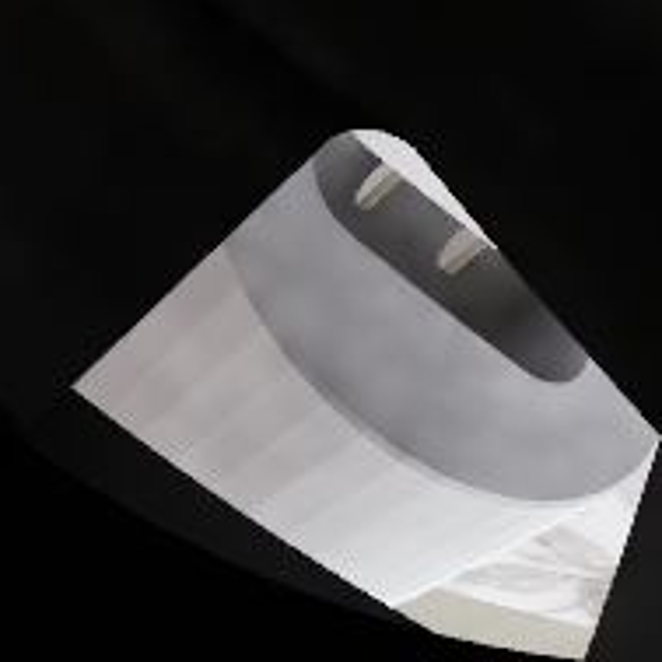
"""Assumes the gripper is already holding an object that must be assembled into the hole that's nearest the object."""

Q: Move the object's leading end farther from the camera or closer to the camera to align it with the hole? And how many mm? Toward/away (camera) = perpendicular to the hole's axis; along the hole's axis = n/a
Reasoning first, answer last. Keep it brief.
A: Leading end at (401, 233), hole at (468, 232)
Gap along the axis ≈ 2.8 mm
Pushed straight in, it lands at (387, 245)
Its miss has a component of 69.4 px closer to the camera
Scale that way ≈ 4.7 px/mm
Offset = 69.4 / 4.7 = 14.8 mm
Answer: Farther, 14.8 mm
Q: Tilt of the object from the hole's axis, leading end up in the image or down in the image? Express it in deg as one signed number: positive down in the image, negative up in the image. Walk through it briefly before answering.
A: Leading end at (401, 233)
10 mm back along its center line: (453, 186)
If it were straight, that would be at (452, 187)
The difference has a component of 0.1 px up in the image
At about 8.74 px/mm, that's 0.1 / 8.74 = 0.0 mm
Its rear end leans asin(0.0 / 10) = 0° that way
Answer: 0
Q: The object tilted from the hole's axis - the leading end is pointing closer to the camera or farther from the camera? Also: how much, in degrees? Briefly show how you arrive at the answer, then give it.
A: If it were straight, the object would be seen about 52° from end-on
It's seen about 53° from end-on
Its rear end leans 53 - 52 = 1° farther from the camera, so its leading end points closer to the camera
Answer: Closer, 1°
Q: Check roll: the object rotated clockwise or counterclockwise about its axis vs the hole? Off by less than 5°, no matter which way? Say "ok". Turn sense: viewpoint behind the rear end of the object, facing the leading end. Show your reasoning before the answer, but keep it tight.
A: Across its leading end, its midline runs from (354, 197) to (446, 268)
Matched to the hole, that would run from (355, 195) to (445, 269)
So it's rolled about 2° counterclockwise
Answer: ok
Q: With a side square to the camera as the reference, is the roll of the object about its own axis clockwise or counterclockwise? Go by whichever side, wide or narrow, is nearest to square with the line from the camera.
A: Counterclockwise
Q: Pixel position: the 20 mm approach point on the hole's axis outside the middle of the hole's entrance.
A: (569, 145)
